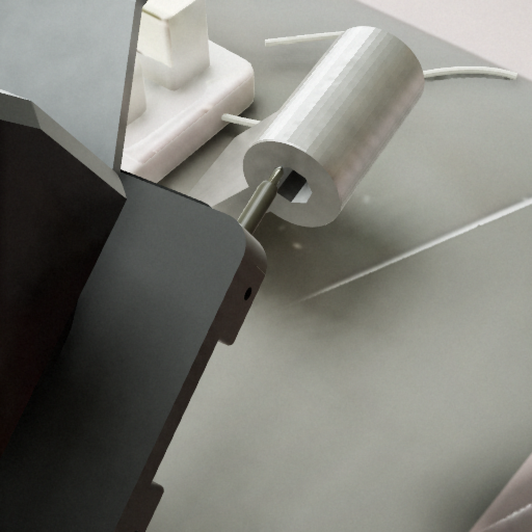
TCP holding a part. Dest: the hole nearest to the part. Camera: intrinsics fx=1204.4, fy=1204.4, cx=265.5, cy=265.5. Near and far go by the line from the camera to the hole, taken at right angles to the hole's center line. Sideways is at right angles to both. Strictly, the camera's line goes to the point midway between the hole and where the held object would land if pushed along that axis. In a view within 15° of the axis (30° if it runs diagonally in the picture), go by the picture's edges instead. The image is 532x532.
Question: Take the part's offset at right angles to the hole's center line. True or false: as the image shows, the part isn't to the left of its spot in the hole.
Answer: False
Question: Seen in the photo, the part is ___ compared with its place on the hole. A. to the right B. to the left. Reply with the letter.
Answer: B
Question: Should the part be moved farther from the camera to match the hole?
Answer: Yes
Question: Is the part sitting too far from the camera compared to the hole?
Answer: No
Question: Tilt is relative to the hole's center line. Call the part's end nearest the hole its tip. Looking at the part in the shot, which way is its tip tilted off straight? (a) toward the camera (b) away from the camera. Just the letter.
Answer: a
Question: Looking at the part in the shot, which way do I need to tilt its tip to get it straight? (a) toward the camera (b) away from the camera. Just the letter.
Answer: b
